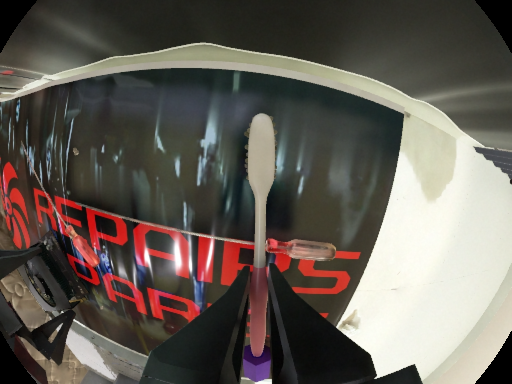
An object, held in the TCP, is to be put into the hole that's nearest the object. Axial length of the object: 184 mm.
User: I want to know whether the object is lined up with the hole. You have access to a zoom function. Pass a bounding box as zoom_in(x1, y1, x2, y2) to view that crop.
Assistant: zoom_in(200, 284, 300, 384)
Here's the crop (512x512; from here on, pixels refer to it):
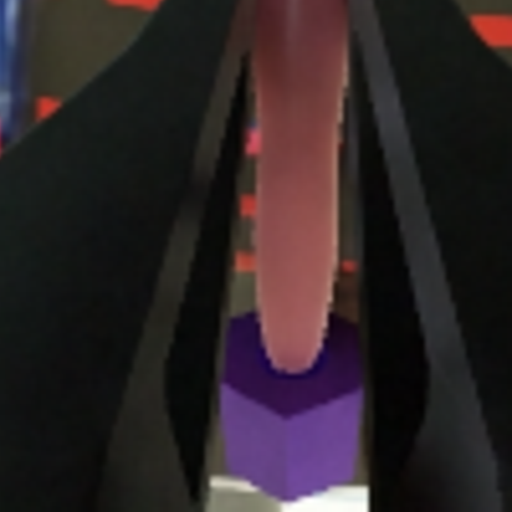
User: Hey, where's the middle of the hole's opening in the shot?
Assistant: (292, 354)
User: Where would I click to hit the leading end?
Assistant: (291, 367)
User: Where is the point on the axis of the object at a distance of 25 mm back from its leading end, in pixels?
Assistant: (293, 304)
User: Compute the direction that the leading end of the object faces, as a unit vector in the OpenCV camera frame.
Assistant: [-0.01, 0.95, 0.31]
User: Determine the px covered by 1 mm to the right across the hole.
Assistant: 5.8
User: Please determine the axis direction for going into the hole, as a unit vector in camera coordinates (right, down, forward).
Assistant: [0.01, 0.97, 0.23]
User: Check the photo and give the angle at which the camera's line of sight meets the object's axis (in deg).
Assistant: 25.3
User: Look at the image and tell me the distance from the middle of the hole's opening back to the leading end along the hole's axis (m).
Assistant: 0.0013
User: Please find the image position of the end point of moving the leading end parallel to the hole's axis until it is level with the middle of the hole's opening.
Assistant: (291, 370)
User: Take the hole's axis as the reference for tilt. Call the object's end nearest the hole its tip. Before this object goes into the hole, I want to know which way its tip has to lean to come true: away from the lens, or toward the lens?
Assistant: Toward the lens
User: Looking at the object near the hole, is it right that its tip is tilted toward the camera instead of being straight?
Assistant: No
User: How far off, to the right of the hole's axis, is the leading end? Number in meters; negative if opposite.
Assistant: -0.0002
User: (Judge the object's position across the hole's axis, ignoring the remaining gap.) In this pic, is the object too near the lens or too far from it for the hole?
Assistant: Too near
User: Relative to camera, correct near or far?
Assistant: Far
